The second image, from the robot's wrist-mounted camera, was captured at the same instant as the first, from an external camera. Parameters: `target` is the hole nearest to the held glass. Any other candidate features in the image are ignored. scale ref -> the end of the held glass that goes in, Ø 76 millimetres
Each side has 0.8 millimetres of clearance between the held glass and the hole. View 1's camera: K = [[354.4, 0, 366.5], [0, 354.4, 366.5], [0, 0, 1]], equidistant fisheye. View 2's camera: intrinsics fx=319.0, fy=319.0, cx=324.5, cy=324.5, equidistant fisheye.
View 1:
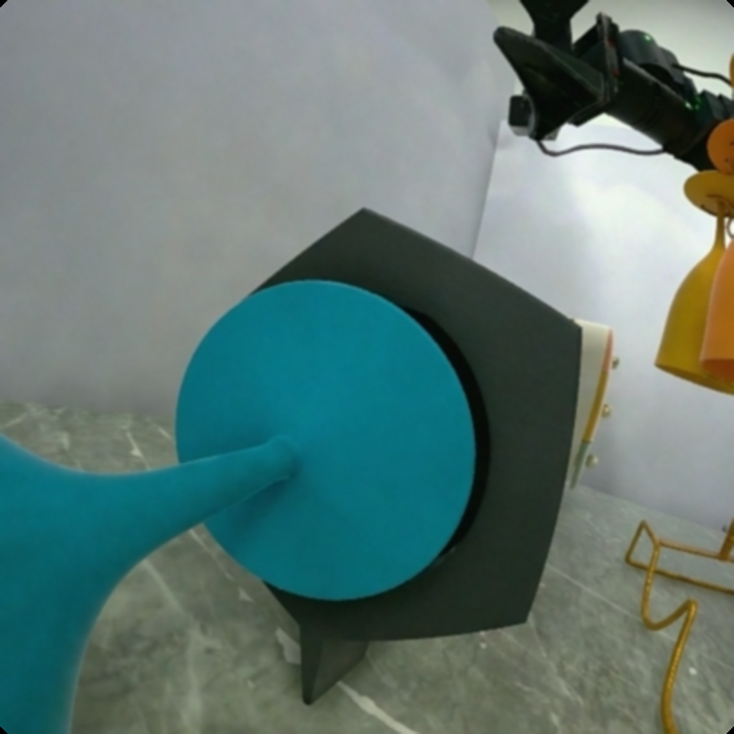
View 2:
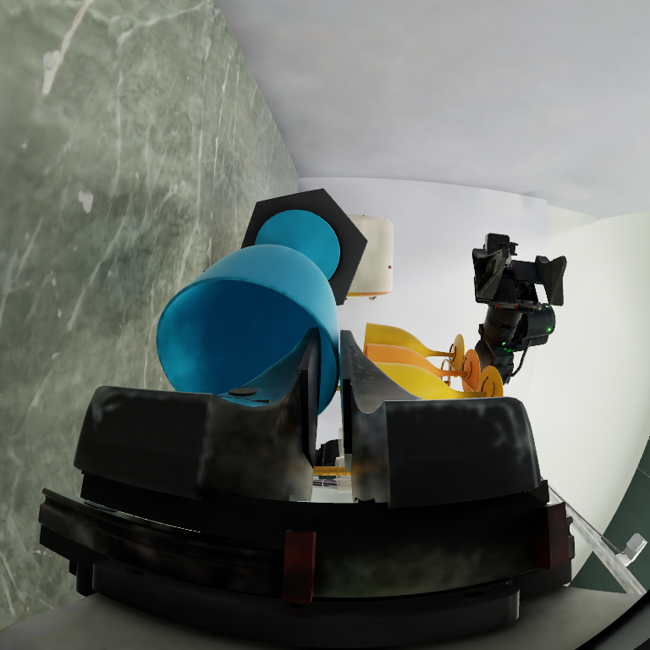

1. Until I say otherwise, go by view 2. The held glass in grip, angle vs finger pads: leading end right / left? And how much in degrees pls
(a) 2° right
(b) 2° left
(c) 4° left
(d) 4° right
a
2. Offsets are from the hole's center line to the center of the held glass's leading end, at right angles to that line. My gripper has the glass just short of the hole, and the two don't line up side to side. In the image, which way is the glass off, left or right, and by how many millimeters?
Left, 1 mm
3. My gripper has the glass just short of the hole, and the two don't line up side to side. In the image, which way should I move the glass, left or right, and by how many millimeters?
Right, 1 mm
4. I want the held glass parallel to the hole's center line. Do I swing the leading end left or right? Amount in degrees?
0°
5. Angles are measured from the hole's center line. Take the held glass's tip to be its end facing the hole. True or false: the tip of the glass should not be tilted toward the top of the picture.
True
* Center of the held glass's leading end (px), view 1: (300, 450)
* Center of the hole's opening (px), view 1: (330, 444)
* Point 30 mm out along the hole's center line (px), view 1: (234, 454)
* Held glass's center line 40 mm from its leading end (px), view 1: (168, 503)
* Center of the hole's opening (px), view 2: (299, 252)
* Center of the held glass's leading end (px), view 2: (296, 251)
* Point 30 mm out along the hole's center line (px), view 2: (294, 253)
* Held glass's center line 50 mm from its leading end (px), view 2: (286, 271)
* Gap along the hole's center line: 10 mm
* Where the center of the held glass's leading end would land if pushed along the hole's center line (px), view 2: (298, 251)
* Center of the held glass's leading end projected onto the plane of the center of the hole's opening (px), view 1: (327, 447)
